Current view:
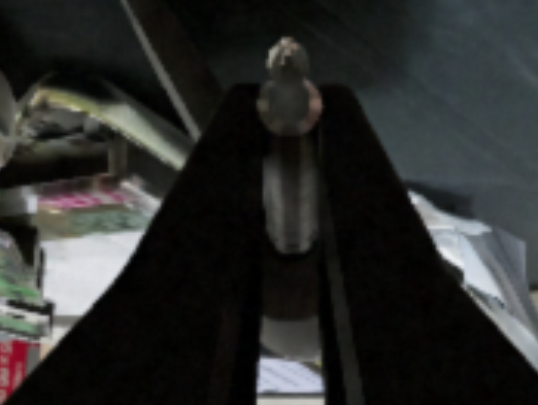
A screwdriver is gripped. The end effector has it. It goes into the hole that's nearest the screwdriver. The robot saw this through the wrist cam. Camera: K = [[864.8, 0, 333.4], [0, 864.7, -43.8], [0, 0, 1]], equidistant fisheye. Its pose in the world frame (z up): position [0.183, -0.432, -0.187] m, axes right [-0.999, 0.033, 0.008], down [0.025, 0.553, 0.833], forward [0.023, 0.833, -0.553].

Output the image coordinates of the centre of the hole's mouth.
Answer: (288, 230)
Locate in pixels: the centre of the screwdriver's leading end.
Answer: (292, 231)
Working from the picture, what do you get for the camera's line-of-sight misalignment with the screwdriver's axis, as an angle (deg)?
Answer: 11.5 deg
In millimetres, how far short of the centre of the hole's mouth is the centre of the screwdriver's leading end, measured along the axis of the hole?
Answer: 0.4 mm
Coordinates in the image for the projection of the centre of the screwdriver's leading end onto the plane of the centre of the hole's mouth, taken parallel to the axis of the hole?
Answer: (292, 232)
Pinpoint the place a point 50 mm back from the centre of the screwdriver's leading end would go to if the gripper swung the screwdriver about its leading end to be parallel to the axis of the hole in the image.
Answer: (257, 110)
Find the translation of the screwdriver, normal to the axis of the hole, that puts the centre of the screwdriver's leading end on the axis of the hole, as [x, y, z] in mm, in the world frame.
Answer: [0.7, 0.0, -0.3]
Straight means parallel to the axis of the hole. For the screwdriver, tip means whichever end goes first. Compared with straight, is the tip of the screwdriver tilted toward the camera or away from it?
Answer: The tip is tilted 4.9° away from the camera.
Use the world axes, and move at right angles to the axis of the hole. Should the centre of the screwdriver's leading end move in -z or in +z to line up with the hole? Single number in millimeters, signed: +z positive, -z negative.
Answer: -0.3
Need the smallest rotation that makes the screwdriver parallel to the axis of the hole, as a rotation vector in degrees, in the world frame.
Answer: [4, 0, 4]
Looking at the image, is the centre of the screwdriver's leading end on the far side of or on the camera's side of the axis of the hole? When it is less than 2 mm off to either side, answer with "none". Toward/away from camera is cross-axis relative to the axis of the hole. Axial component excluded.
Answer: none
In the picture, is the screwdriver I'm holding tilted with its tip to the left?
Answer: Yes
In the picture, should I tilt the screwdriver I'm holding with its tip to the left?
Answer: No
